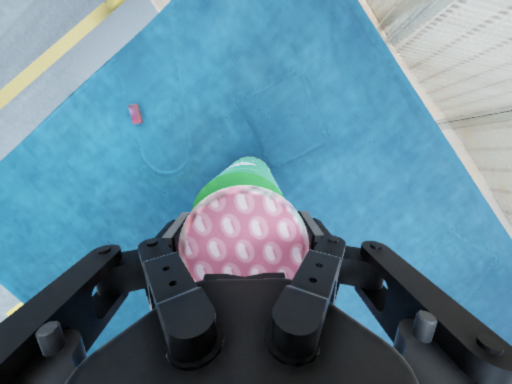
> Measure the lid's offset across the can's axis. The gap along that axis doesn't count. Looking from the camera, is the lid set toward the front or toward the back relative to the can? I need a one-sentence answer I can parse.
It is set toward the back.
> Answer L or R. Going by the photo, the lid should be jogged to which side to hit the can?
L
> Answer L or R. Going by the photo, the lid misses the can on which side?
R
